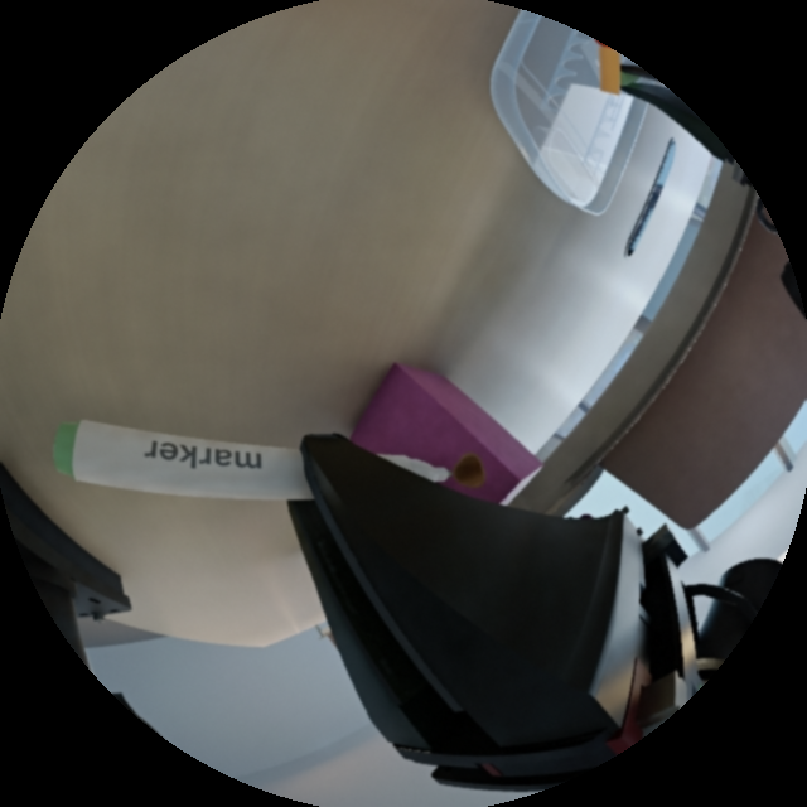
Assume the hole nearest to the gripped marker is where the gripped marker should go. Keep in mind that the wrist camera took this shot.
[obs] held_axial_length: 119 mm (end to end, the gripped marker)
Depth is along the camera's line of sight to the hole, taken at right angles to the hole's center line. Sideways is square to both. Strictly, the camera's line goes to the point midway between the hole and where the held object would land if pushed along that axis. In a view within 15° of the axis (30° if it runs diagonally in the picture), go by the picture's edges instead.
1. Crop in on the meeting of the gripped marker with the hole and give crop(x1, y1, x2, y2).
crop(400, 400, 530, 530)
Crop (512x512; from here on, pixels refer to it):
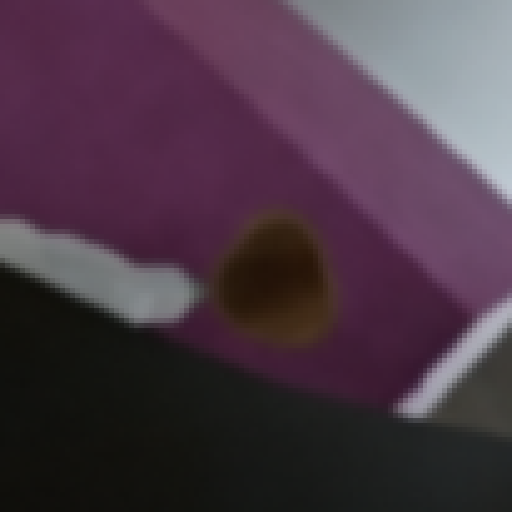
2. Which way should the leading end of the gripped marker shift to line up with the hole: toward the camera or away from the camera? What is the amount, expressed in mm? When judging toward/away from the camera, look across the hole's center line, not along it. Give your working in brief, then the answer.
Leading end at [203, 291], hole at [274, 282]
Gap along the axis ≈ 14.3 mm
Pushed straight in, it lands at [266, 273]
Its miss has a component of 5.1 px away from the camera
Scale that way ≈ 8.3 px/mm
Offset = 5.1 / 8.3 = 0.6 mm
=> 0.6 mm toward
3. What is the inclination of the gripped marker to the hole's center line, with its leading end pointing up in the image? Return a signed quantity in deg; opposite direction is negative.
-8
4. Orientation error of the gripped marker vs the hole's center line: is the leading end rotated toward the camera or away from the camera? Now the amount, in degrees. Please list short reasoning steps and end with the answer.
Leading end at [203, 291]
10 mm back along its center line: [135, 295]
If it were straight, that would be at [149, 307]
The difference has a component of 11.0 px away from the camera
At about 9.34 px/mm, that's 11.0 / 9.34 = 1.2 mm
Its back end leans asin(1.2 / 10) = 7° that way, so its leading end points toward the camera
=> 7° toward
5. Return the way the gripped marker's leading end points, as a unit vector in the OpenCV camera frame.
[0.73, 0.15, 0.66]
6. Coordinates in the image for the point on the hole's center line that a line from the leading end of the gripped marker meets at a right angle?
[212, 302]
